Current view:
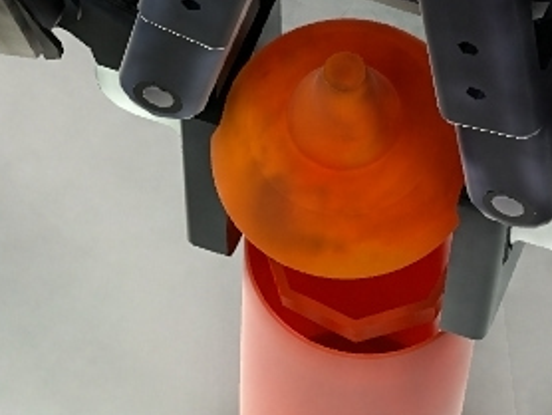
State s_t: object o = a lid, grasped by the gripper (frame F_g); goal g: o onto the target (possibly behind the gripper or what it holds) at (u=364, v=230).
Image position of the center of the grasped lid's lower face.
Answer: (347, 150)

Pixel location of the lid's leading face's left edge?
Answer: (211, 162)

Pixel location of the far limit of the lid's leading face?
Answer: (337, 24)

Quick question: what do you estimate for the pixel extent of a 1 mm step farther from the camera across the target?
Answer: 6.6

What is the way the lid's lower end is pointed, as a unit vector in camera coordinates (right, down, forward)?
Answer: [0.09, 0.29, 0.95]

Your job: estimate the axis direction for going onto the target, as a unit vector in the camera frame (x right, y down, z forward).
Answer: [0.07, 0.36, 0.93]

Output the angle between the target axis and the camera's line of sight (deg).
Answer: 23 deg

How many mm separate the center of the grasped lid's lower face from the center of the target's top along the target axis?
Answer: 33 mm

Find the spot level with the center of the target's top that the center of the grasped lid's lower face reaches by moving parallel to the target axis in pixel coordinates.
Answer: (355, 249)

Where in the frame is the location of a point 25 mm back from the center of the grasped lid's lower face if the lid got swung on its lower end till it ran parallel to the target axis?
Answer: (340, 65)

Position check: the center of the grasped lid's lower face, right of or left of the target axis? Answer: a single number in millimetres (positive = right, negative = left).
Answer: -1

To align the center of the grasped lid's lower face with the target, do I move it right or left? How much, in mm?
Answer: right, 1 mm

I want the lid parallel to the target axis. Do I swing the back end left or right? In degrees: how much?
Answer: right, 1 deg

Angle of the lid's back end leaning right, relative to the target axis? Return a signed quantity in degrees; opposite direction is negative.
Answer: -1

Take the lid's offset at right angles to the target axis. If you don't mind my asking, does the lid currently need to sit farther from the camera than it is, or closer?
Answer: farther

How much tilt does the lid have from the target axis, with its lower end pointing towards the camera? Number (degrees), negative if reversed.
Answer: -4
